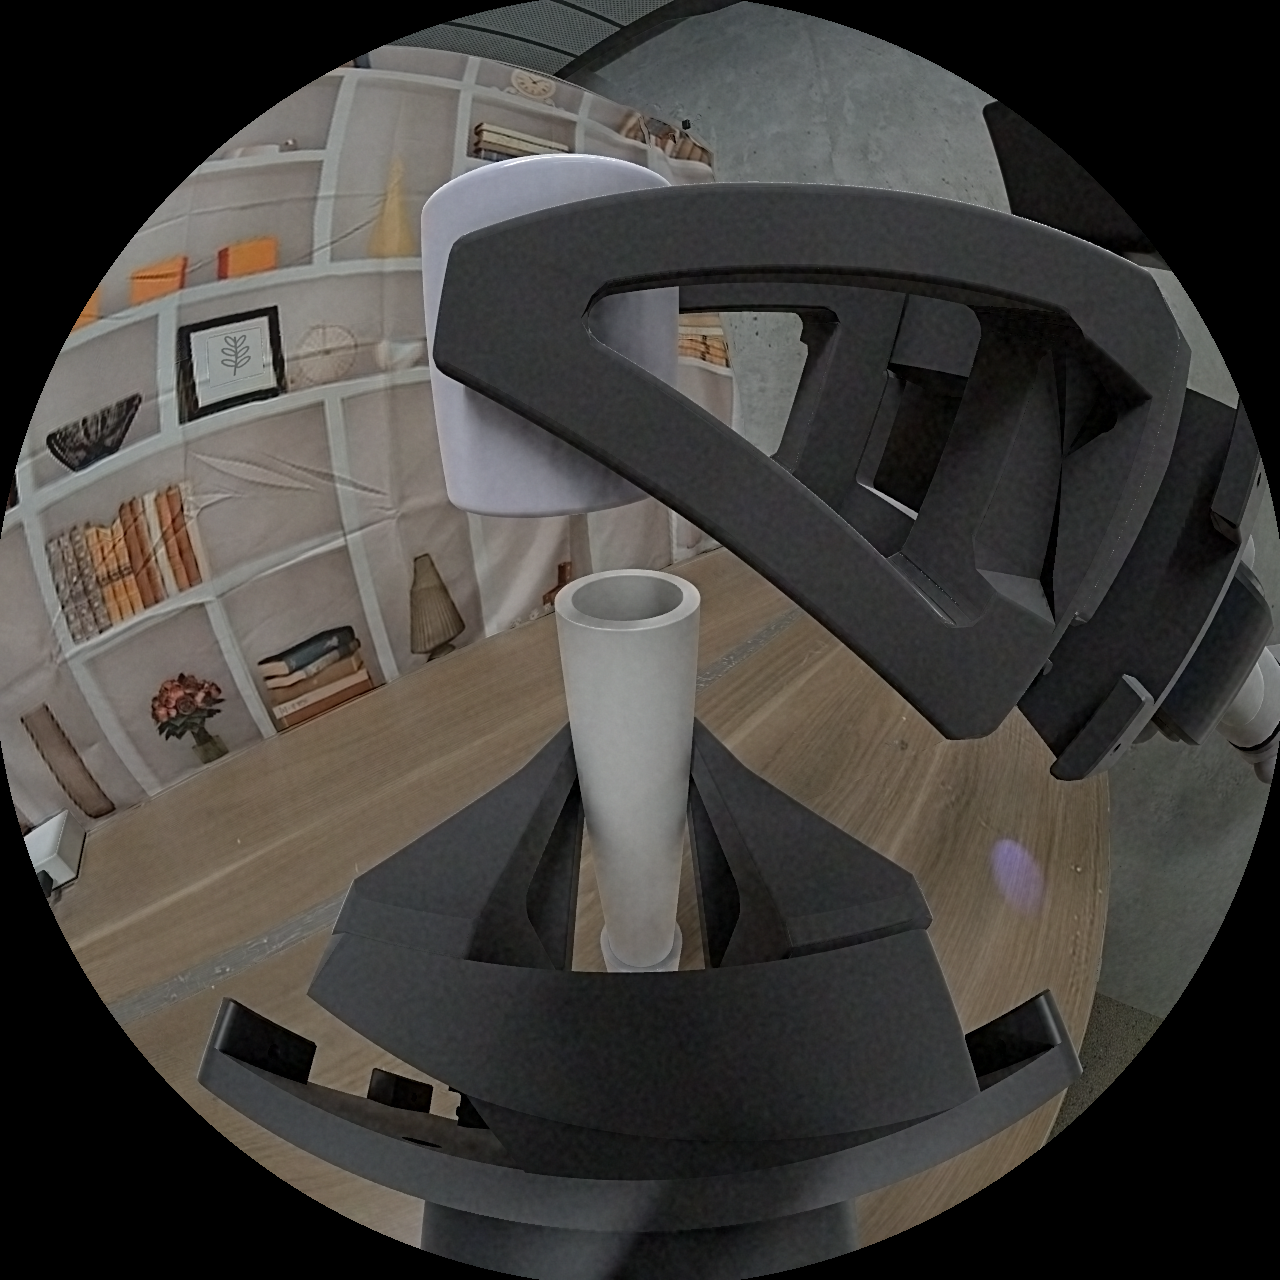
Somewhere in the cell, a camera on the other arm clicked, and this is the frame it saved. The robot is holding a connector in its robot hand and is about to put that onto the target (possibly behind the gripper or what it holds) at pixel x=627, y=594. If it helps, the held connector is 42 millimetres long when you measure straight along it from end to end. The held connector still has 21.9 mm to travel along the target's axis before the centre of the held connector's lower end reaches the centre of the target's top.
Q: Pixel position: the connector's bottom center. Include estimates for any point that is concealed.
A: x=561, y=480

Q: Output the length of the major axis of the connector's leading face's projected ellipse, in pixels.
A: 228 px

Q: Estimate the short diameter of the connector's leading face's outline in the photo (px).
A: 62 px

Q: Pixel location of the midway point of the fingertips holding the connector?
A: x=480, y=315

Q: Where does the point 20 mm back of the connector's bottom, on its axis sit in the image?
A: x=553, y=345

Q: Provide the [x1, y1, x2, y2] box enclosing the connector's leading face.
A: [449, 455, 676, 521]

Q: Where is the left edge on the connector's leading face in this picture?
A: x=453, y=492

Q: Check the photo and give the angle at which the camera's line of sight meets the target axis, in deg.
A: 66°

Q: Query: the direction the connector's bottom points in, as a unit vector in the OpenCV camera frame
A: [0.01, 0.81, 0.59]

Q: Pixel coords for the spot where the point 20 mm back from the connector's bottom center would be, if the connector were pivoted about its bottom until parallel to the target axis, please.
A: x=554, y=346

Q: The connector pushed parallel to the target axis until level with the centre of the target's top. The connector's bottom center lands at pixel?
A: x=573, y=613

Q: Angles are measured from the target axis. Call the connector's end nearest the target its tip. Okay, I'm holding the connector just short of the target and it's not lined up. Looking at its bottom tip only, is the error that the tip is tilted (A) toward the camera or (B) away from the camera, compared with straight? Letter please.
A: B

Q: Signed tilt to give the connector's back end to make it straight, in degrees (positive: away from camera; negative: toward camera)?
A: +6°

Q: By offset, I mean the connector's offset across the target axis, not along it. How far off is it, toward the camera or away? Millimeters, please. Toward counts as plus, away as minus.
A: +6.1 mm

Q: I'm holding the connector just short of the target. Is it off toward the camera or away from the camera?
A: It's off toward the camera.

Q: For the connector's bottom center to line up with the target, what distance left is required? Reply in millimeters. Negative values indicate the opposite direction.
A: -9.4

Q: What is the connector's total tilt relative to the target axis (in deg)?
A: 6°
